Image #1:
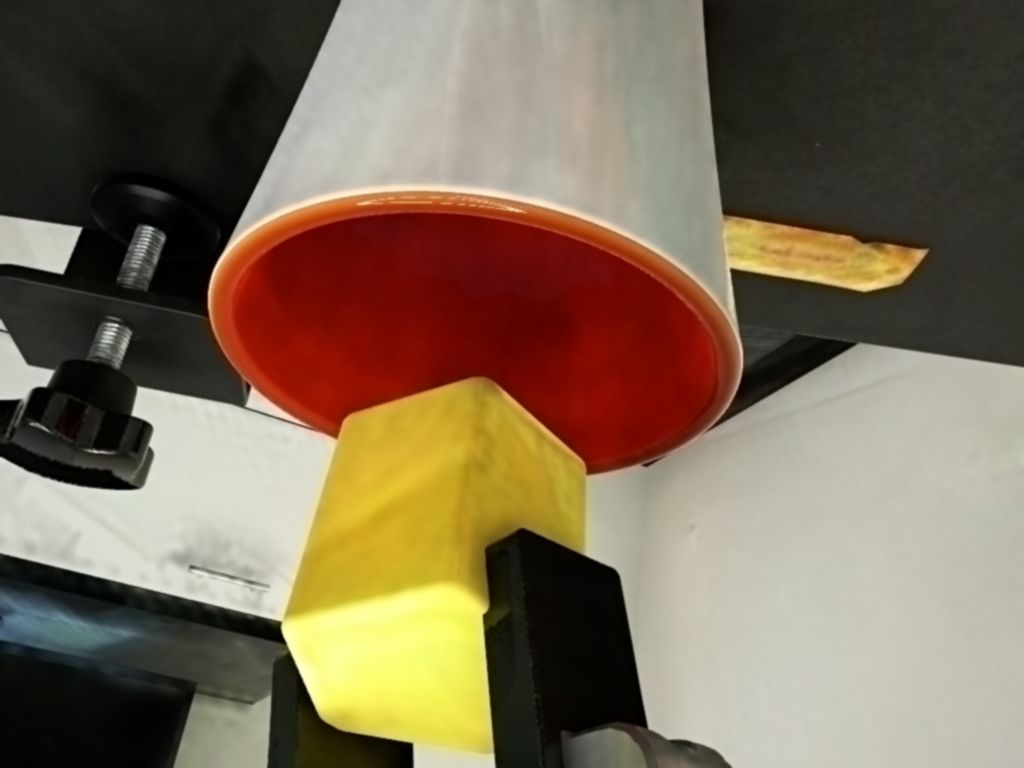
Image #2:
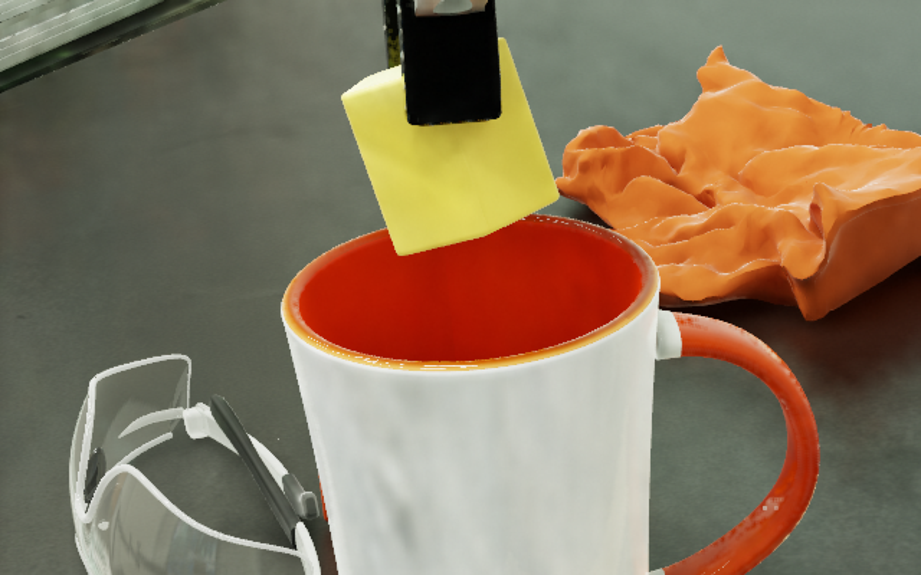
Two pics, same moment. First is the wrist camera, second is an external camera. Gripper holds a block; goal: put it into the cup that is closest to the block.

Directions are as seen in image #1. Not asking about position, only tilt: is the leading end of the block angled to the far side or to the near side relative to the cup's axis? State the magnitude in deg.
Far side, 20°
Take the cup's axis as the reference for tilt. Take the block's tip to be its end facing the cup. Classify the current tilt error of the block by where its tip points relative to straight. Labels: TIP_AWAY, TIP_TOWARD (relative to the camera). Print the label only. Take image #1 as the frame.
TIP_AWAY
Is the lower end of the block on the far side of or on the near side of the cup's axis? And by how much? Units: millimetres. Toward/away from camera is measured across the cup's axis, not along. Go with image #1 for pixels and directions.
Far side, 4 mm
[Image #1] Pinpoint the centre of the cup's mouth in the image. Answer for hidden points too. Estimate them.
[472, 374]
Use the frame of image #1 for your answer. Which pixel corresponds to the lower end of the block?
[460, 467]
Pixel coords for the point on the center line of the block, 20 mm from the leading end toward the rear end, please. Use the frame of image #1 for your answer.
[445, 563]
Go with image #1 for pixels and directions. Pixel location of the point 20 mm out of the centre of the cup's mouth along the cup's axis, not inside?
[455, 480]
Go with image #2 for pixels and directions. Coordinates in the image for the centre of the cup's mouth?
[469, 283]
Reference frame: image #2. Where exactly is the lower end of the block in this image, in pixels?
[477, 224]
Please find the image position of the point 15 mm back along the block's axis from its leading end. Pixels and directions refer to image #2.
[455, 164]
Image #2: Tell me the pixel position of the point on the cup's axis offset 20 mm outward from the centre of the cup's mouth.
[462, 206]
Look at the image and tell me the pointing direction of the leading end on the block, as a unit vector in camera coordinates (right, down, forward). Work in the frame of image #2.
[0.33, 0.93, 0.17]
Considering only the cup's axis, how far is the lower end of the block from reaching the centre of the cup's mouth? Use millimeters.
16 mm
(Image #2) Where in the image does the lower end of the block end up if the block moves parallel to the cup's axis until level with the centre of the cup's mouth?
[482, 286]
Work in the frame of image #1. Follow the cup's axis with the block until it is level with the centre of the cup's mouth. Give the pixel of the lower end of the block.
[472, 384]
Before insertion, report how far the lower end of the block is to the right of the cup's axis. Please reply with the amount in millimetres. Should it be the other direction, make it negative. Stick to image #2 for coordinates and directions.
3
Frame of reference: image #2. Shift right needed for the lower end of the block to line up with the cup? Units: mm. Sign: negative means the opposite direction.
-3
